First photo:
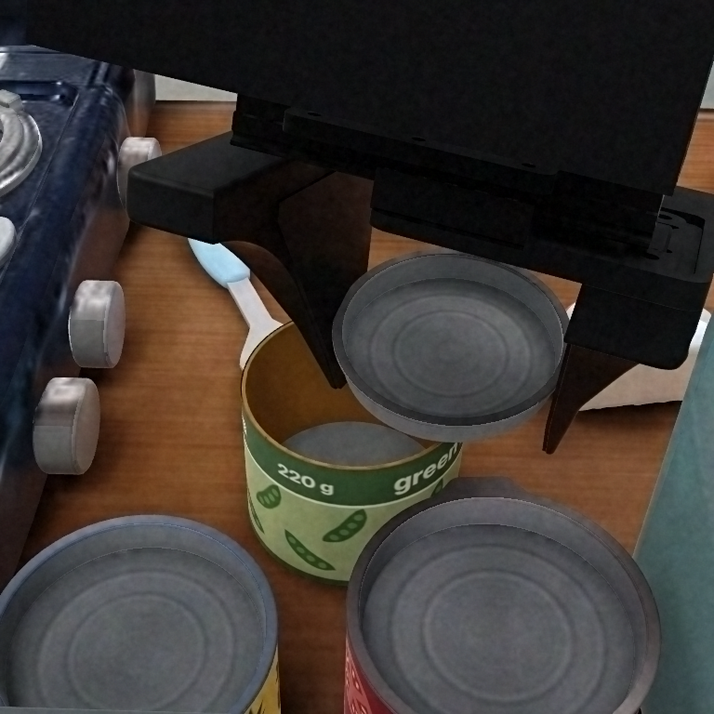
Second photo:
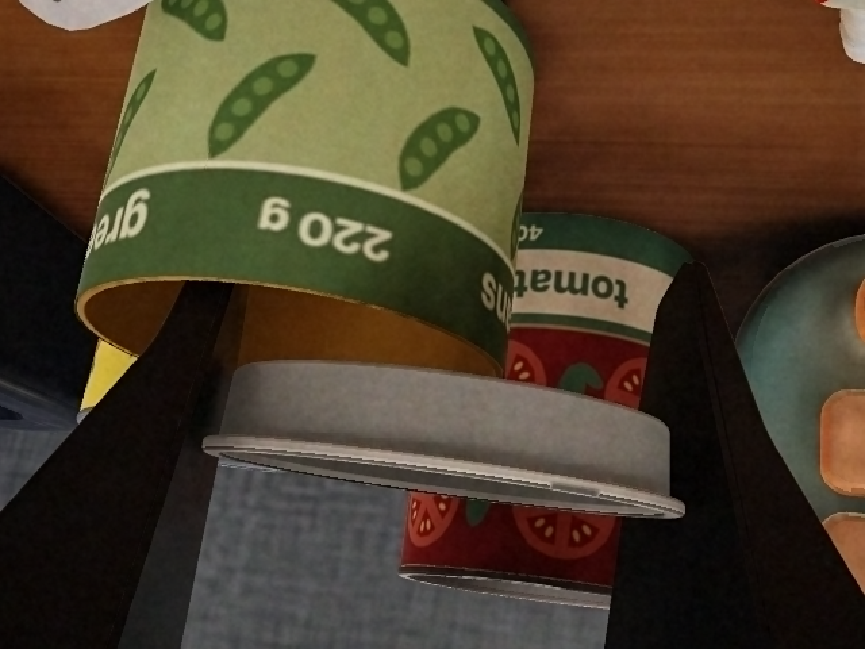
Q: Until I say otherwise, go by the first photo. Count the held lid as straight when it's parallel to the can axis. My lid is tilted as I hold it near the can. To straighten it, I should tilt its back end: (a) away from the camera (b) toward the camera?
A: a
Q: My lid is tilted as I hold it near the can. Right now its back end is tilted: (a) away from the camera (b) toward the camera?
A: b
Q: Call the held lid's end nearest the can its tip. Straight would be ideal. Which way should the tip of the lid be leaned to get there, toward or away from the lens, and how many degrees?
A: Toward the lens, 5°
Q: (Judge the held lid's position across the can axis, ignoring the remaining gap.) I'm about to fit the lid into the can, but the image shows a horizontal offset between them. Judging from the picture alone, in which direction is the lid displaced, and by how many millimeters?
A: Right, 25.2 mm.
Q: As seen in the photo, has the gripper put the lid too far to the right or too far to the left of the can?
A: It has put it too far to the right.
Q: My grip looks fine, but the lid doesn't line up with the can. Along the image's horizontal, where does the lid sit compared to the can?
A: To the right of it.
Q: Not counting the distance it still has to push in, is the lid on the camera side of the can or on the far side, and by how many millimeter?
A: On the far side, 5.6 mm.
